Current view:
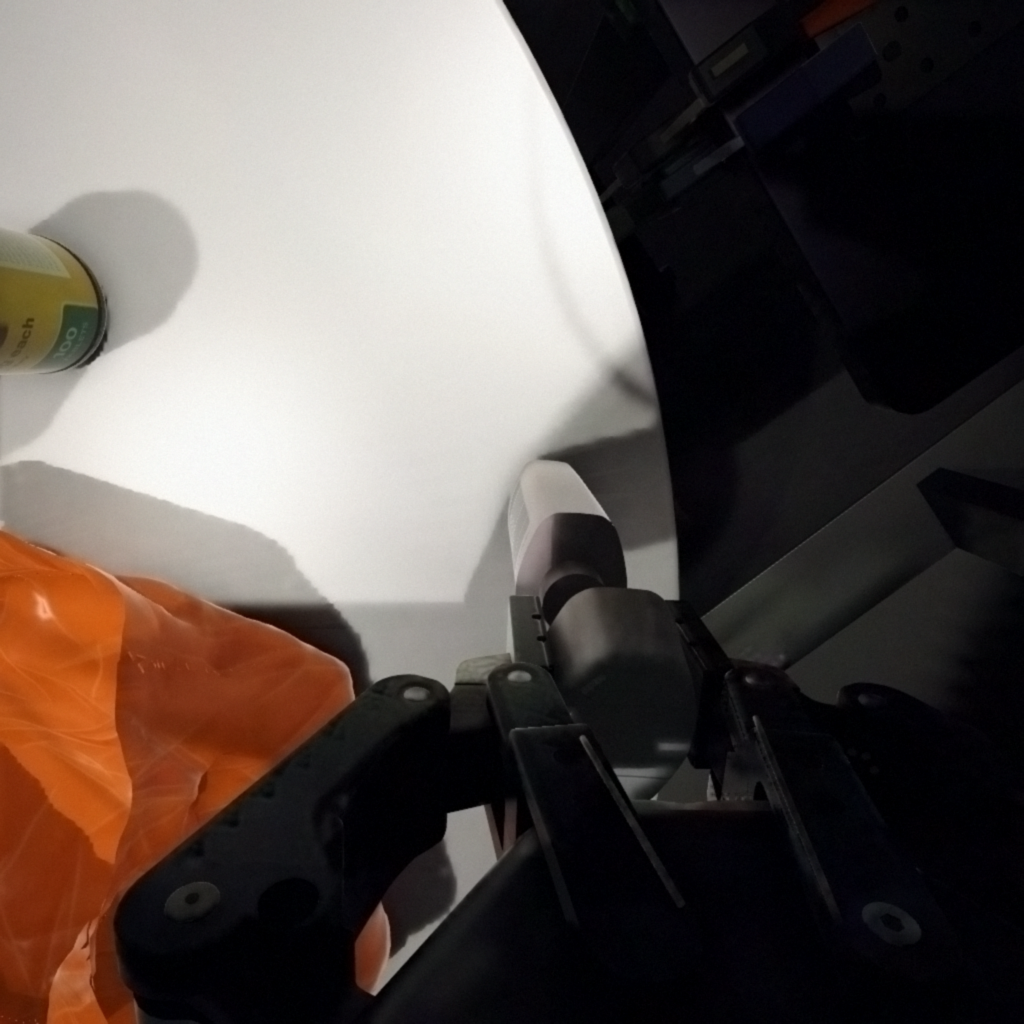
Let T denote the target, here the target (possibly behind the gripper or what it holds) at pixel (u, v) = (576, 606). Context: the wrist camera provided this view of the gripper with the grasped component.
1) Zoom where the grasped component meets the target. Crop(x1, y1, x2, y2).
crop(530, 510, 820, 800)
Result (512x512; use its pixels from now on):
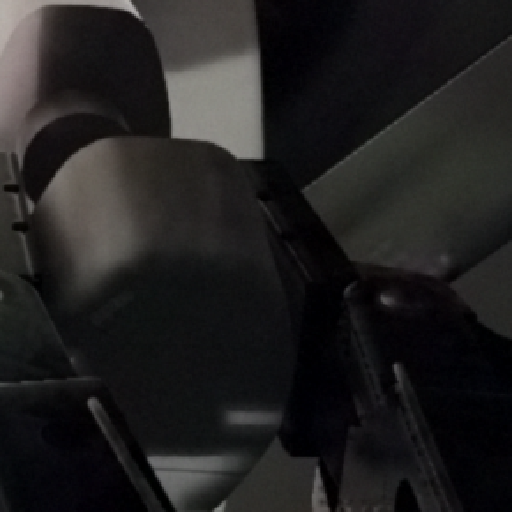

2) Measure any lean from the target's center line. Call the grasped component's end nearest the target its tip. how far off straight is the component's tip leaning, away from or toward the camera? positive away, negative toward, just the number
-18.7°

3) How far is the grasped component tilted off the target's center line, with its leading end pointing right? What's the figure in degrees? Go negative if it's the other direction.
+6.0

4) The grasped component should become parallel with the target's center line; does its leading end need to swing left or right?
Left

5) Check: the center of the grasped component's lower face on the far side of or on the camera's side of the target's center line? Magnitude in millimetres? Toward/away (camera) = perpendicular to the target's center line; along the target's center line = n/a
Far side, 4.1 mm

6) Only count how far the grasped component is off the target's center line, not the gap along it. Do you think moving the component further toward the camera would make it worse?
No

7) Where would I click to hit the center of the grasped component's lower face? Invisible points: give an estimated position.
(131,276)

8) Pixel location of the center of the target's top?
(82,169)

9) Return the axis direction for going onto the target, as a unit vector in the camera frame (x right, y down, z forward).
[-0.03, -0.22, 0.97]

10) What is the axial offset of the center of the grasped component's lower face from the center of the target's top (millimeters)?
29.4 mm

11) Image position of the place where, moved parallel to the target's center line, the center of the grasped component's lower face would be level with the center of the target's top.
(100,190)

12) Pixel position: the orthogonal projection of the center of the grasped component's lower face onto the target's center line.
(109,252)

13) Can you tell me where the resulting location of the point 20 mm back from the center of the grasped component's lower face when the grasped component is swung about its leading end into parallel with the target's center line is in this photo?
(159,355)
